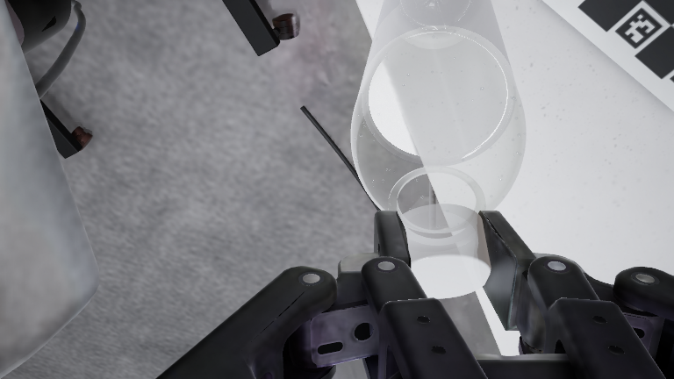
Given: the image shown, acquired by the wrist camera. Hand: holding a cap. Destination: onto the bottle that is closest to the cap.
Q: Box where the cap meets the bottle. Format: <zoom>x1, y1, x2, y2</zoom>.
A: <zoom>350, 150, 520, 320</zoom>
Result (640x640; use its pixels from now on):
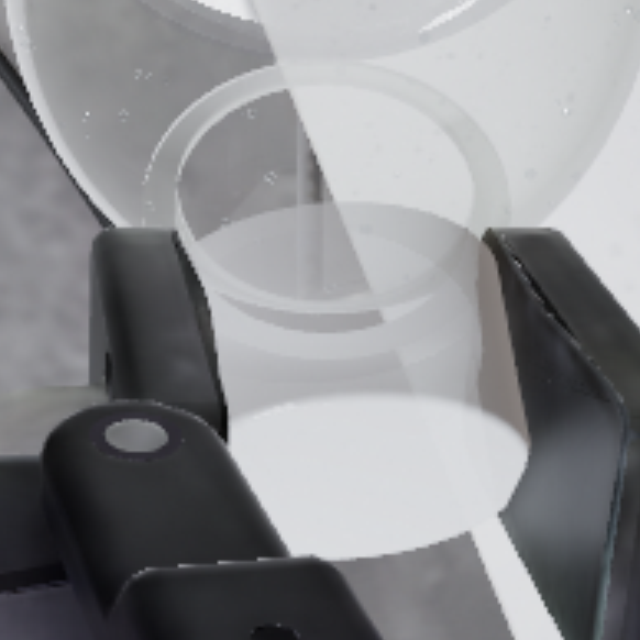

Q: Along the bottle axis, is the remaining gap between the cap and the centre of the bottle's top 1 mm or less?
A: no
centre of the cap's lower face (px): [323, 298]

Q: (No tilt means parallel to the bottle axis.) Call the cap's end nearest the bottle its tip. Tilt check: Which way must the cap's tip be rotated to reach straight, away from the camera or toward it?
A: The tip must be rotated 19° away from the camera.

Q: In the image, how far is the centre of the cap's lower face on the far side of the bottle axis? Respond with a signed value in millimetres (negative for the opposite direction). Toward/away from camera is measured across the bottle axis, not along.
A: -0.5
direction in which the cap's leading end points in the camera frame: [0.00, -0.81, 0.59]
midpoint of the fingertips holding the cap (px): [316, 326]
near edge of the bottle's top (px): [322, 70]
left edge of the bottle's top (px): [140, 224]
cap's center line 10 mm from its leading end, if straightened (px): [324, 376]

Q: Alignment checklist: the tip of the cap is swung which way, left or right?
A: left

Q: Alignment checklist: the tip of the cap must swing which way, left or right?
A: right
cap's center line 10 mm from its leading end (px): [336, 401]
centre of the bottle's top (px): [323, 224]
